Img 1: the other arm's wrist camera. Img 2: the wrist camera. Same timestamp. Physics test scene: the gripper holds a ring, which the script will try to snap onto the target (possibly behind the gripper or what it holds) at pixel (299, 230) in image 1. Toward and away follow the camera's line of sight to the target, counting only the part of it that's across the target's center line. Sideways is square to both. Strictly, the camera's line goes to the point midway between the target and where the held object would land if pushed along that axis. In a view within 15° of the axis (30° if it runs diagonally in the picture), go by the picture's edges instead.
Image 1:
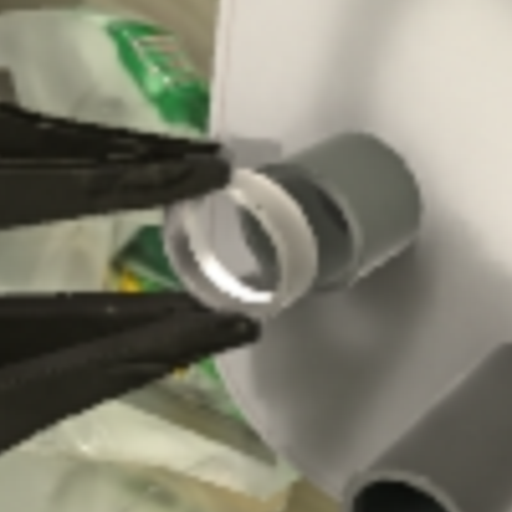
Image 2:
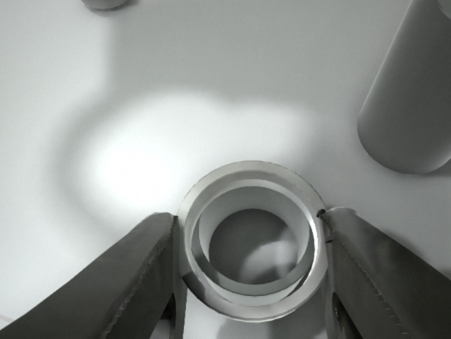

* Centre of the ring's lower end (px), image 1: (254, 237)
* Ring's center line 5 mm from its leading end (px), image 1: (235, 247)
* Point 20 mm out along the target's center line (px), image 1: (227, 271)
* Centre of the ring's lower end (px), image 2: (252, 244)
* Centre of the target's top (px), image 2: (253, 227)
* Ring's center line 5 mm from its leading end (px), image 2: (252, 238)
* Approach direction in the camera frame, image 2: [0.06, 0.39, 0.92]
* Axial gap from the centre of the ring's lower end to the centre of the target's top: 6 mm
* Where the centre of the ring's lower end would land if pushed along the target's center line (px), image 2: (252, 251)
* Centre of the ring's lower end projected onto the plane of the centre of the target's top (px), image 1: (275, 226)

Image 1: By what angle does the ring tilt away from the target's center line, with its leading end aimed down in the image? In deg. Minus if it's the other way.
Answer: +1

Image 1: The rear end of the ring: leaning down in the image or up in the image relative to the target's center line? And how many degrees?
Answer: Up, 1°

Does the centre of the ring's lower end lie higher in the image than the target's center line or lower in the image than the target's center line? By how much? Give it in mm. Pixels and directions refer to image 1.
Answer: Higher, 3 mm

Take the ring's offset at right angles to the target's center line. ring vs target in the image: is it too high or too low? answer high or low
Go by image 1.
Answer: high

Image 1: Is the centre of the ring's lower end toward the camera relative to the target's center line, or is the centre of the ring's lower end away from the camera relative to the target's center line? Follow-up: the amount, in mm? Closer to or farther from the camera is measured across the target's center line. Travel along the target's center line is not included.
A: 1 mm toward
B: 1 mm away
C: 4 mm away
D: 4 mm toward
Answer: C

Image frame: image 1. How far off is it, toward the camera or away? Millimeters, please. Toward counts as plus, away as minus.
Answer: -4 mm

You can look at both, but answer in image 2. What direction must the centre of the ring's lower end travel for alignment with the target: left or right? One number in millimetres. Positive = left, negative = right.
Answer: 0
